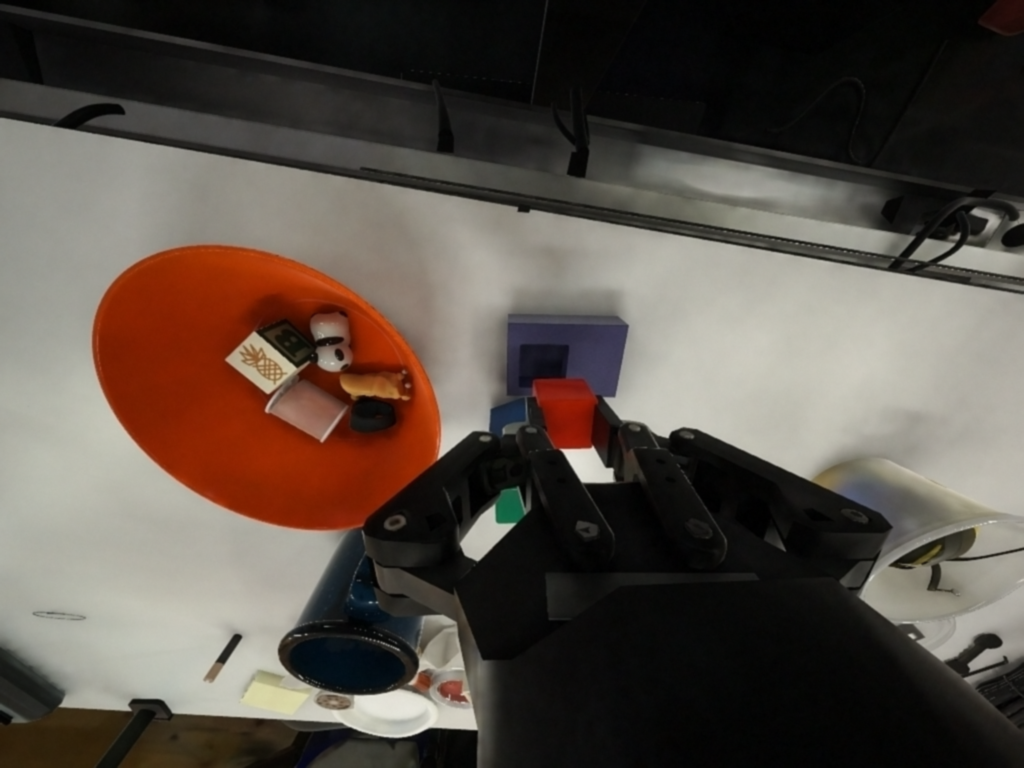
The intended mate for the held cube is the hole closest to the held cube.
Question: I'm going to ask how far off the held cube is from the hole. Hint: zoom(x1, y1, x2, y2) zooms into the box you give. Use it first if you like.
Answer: zoom(480, 320, 610, 450)
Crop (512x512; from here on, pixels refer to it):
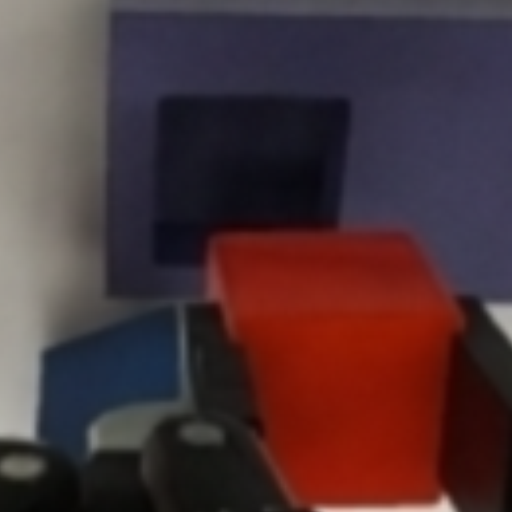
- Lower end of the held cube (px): [304, 319]
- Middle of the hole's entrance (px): [248, 184]
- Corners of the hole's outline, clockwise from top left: [157, 93], [352, 97], [334, 269], [151, 265]
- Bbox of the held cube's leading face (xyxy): [203, 227, 411, 406]
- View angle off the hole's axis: 24 deg
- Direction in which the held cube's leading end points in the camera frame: [-0.03, -0.38, 0.92]
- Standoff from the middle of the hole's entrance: 0.027 m
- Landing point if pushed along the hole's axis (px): [283, 240]
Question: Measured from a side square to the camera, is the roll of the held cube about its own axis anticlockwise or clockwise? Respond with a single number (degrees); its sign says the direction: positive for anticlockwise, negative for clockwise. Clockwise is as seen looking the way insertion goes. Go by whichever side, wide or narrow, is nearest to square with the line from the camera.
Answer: -21
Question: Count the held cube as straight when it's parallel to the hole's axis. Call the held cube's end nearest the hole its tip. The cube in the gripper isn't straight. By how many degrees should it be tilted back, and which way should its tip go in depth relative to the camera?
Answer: 4°, tip toward the camera
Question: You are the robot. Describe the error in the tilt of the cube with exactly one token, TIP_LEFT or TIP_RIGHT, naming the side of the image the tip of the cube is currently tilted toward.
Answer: TIP_LEFT
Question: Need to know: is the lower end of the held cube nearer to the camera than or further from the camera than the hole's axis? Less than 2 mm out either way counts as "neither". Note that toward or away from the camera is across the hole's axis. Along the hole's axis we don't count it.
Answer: Further
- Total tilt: 4 deg
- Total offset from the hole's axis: 0.012 m
